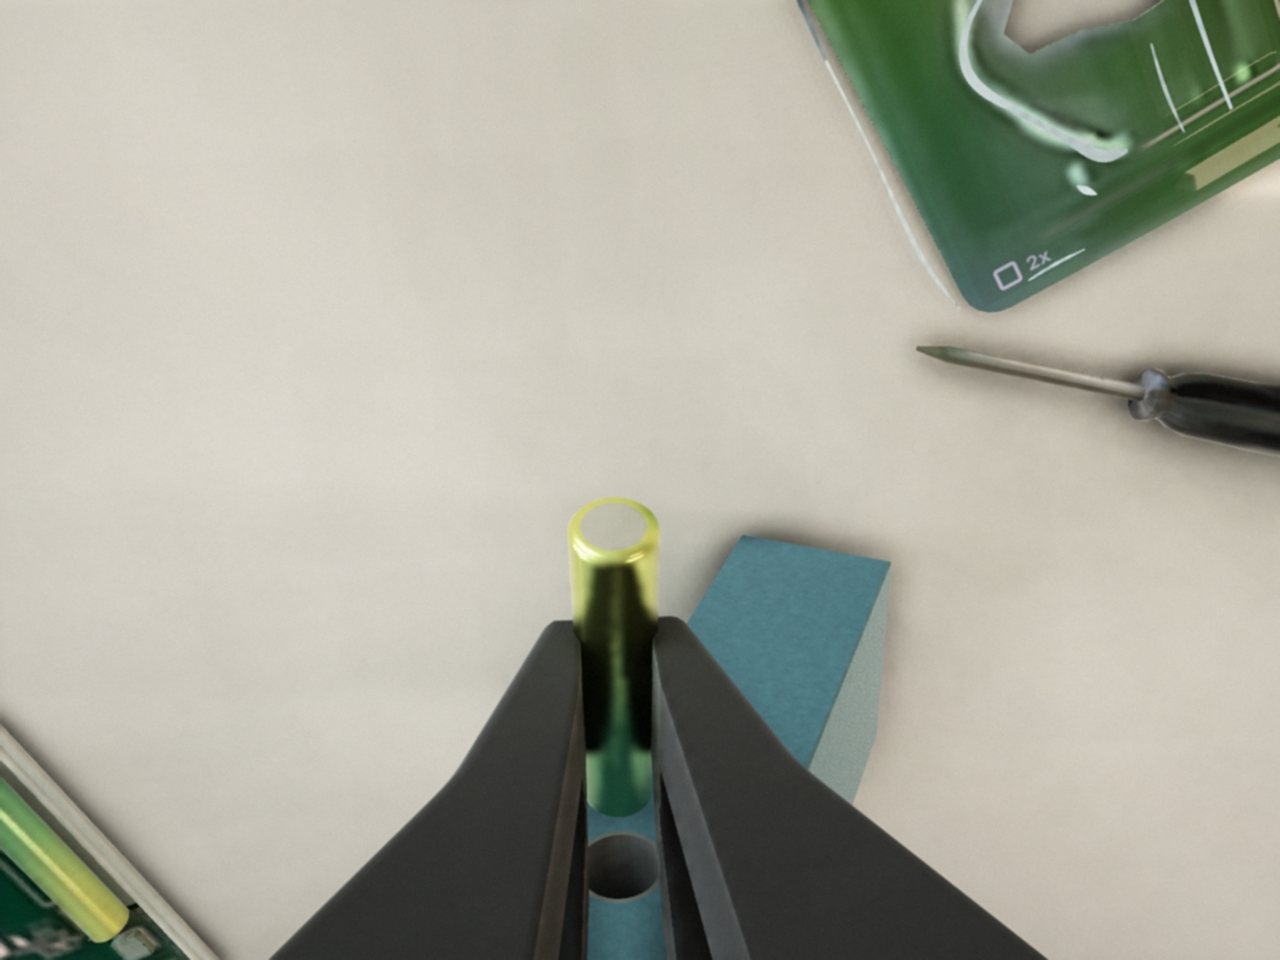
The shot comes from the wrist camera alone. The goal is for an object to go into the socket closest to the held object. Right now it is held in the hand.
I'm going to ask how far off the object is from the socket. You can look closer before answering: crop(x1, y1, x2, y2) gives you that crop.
crop(400, 390, 970, 960)
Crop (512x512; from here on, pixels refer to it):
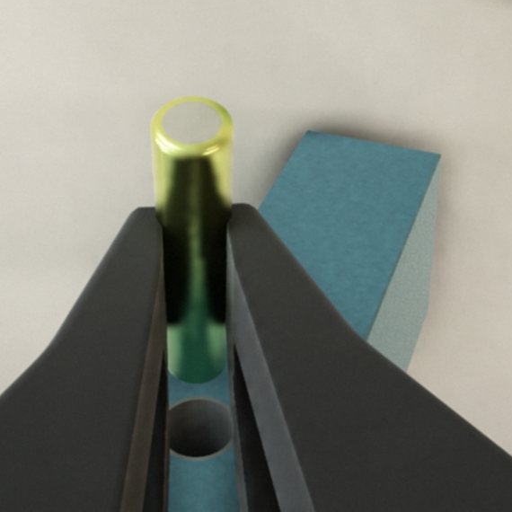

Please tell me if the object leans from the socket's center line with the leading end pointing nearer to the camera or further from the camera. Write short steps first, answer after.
If it were straight, the object would be seen about 46° from end-on
It's seen about 31° from end-on
Its tail end leans 46 - 31 = 15° nearer to the camera, so its leading end points further from the camera
Answer: Further

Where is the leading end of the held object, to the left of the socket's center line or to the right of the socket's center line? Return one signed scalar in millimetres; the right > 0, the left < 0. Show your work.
Leading end at (196,360), socket at (197,427)
Gap along the axis ≈ 11.8 mm
Pushed straight in, it lands at (200,429)
Its miss has a component of 3.3 px to the right
Scale that way ≈ 7.88 px/mm
Offset = 3.3 / 7.88 = 0.4 mm
Answer: 0.4

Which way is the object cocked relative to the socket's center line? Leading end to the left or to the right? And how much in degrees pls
Left, 1°
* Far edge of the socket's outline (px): (195,399)
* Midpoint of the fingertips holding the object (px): (193,249)
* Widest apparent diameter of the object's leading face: 64 px
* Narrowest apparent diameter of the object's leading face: 57 px
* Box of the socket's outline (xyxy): [160, 399, 234, 457]
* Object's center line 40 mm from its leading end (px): (192,132)
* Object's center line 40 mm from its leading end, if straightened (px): (179,69)
